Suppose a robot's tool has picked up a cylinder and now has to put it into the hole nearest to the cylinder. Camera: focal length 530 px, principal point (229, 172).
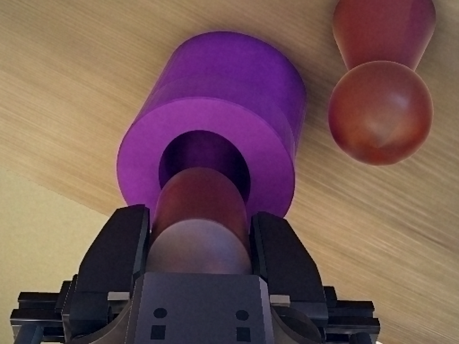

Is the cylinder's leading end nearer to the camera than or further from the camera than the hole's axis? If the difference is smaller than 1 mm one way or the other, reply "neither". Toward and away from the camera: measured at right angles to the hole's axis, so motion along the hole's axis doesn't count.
further

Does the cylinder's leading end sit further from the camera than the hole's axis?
yes

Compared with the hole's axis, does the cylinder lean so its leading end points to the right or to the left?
left

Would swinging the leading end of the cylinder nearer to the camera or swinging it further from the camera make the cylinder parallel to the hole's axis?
nearer

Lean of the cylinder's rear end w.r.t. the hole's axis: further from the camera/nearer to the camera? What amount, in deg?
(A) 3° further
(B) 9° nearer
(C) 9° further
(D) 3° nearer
B

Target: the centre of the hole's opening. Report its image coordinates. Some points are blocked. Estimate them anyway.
(204, 181)

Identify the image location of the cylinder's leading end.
(201, 217)

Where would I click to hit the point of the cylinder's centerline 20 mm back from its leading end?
(200, 244)

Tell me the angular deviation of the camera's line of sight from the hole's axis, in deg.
33

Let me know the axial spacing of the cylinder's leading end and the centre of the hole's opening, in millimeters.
4.9

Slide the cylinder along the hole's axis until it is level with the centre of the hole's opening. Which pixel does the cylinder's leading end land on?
(203, 210)

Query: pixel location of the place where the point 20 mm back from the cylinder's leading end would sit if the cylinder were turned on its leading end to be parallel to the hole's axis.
(192, 250)

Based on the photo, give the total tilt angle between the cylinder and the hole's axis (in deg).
11
